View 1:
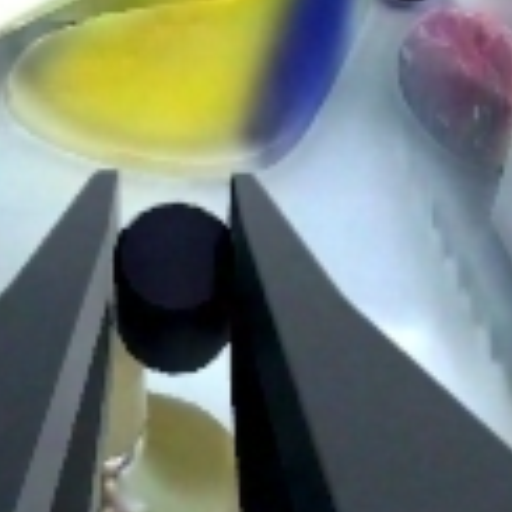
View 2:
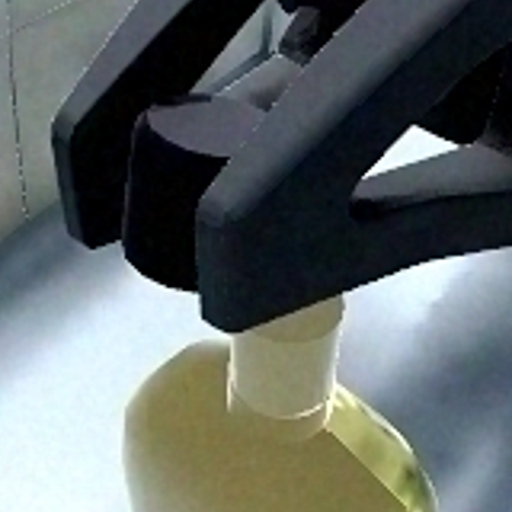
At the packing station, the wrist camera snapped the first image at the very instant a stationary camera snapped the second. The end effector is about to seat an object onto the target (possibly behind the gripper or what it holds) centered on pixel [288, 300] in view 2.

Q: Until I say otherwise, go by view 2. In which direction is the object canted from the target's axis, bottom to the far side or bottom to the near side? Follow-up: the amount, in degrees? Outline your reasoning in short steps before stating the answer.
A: Bottom at (195, 252)
10 mm back along its center line: (209, 162)
If it were straight, that would be at (196, 169)
The difference has a component of 9.6 px to the far side
At about 6.43 px/mm, that's 9.6 / 6.43 = 1.5 mm
Its rear end leans asin(1.5 / 10) = 9° that way, so its bottom points to the near side
So: 9° to the near side
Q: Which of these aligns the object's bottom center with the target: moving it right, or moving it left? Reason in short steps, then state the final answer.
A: Bottom at (195, 252), target at (288, 300)
Gap along the axis ≈ 3.4 mm
Pushed straight on, it lands at (195, 277)
Its miss has a component of 93.6 px left
Scale that way ≈ 9.83 px/mm
Offset = 93.6 / 9.83 = 9.5 mm
So: Right
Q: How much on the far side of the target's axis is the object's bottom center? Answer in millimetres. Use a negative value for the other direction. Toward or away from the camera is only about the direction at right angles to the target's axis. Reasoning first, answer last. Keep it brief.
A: View 2: bottom at (195, 252), target at (288, 300)
View 1: bottom at (174, 314), target at (100, 355)
Let g be the gap along the axis, d the offset away from view 2's camera, and s the offset to the right in view 2
s ≈ -9.5 mm
In view 2 it looks 3.7 mm out along the axis: 0.71 g + 0.7 d + 0.06 s = 3.7
In view 1 it looks 3.8 mm out along the axis: 0.58 g - 0.71 d - 0.39 s = 3.8
Solving: g = 3.4 mm, d = 2.6 mm
So: 2.6
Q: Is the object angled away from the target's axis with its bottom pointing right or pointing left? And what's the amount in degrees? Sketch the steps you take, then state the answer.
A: Bottom at (195, 252)
10 mm back along its center line: (209, 162)
If it were straight, that would be at (196, 169)
The difference has a component of 11.6 px right
At about 10.65 px/mm, that's 11.6 / 10.65 = 1.1 mm
Its rear end leans asin(1.1 / 10) = 6° that way, so its bottom points left
So: 6° left
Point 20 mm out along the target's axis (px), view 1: (96, 239)
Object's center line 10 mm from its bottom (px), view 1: (176, 271)
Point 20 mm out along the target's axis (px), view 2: (306, 132)
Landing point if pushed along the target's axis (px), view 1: (174, 332)
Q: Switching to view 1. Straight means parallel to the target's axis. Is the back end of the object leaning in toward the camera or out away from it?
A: toward
